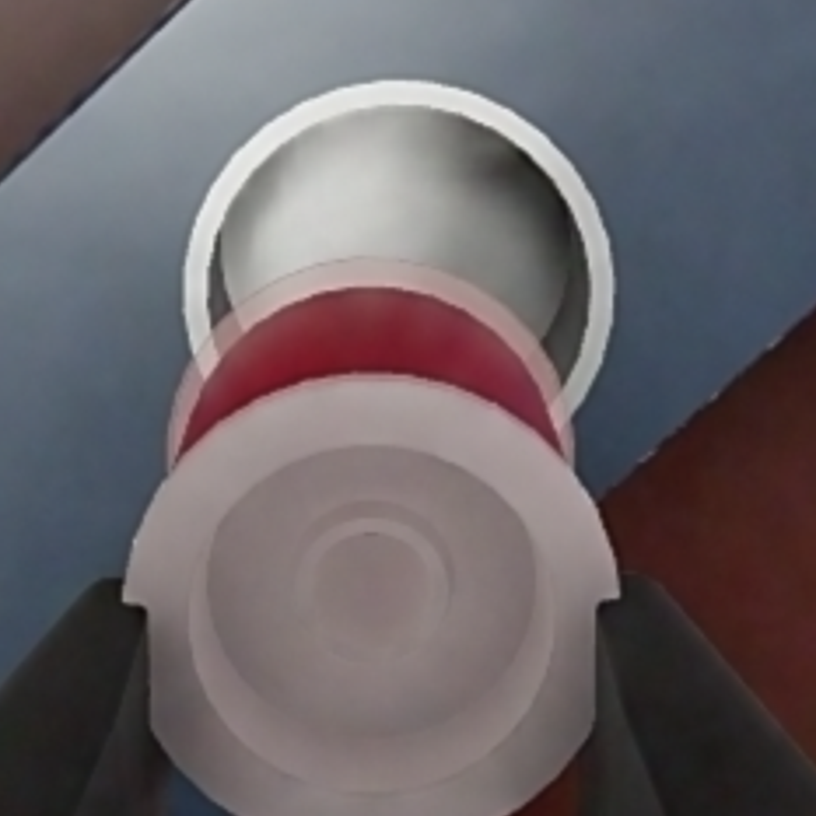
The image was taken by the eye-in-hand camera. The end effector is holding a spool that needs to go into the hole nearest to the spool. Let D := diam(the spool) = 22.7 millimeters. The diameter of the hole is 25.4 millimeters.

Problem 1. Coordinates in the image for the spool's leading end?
(370, 451)

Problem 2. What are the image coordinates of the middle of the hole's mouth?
(398, 295)

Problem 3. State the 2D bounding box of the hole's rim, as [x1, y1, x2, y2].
[206, 104, 591, 479]

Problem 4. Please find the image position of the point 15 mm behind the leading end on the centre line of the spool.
(371, 535)

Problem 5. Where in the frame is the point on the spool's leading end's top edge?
(370, 253)

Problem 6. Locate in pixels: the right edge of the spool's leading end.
(573, 451)

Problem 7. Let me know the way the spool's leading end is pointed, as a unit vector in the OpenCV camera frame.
[-0.01, -0.22, 0.98]

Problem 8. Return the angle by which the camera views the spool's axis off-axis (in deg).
16.2

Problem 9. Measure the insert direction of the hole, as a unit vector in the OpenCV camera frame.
[-0.01, -0.21, 0.98]

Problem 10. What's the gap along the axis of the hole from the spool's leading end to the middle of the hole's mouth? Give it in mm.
Unclear when looking along the axis: roughly 21 to 38 mm. A side view would help.

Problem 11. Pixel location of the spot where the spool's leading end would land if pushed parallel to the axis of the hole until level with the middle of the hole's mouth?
(369, 346)

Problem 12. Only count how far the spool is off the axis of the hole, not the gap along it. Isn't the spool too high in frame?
No
